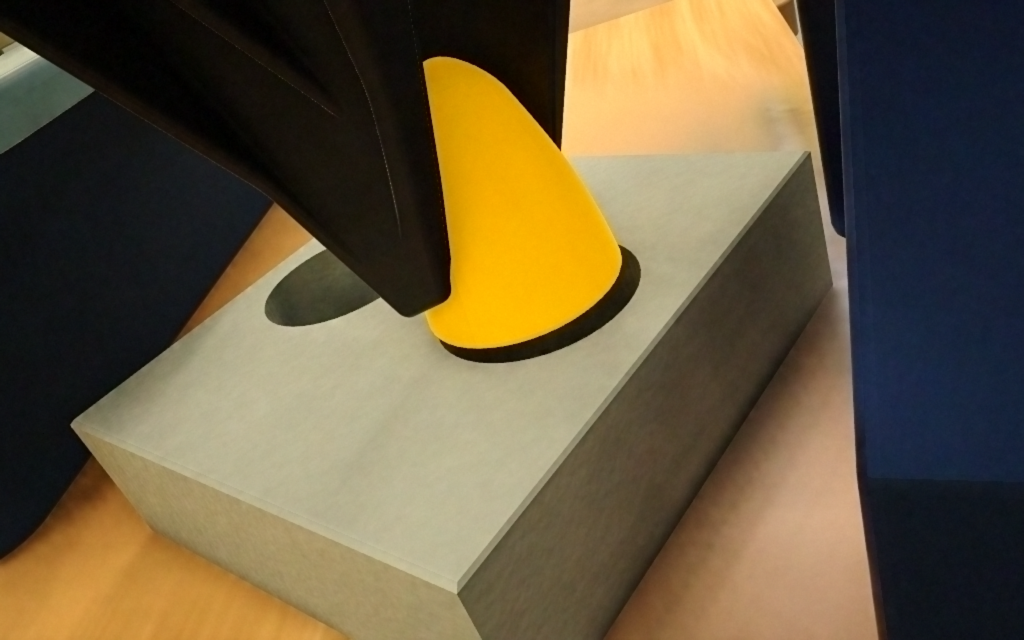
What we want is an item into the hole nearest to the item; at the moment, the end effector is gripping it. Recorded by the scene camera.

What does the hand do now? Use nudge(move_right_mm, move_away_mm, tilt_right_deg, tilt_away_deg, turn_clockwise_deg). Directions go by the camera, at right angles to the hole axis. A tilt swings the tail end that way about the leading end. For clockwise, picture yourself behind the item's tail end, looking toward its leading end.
nudge(1.4, -0.9, 1, -1, 0)
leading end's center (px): (524, 288)
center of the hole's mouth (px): (536, 296)
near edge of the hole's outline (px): (557, 350)
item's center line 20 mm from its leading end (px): (480, 178)
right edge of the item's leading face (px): (619, 251)
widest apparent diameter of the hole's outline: 214 px
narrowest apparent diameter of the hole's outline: 105 px
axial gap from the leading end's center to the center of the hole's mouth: 1.5 mm
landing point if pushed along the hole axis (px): (527, 296)
